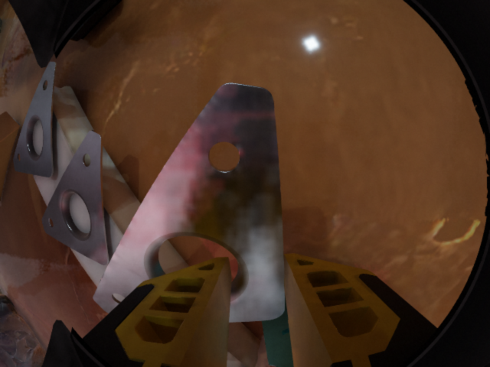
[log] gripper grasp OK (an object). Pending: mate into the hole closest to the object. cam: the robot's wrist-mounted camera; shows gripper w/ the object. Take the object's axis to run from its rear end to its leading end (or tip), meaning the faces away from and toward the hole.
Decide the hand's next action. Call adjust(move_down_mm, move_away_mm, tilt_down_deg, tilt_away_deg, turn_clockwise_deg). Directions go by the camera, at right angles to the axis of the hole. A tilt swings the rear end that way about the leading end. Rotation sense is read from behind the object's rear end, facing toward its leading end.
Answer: adjust(0.1, 3.0, 1, -12, 1)
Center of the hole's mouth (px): (302, 323)
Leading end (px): (279, 315)
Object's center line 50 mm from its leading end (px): (189, 271)
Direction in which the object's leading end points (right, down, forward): [0.79, 0.57, 0.24]
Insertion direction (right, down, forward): [0.69, 0.59, 0.42]
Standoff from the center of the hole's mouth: 25.2 mm
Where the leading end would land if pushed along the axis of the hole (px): (306, 324)
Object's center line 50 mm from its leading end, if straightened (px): (196, 278)
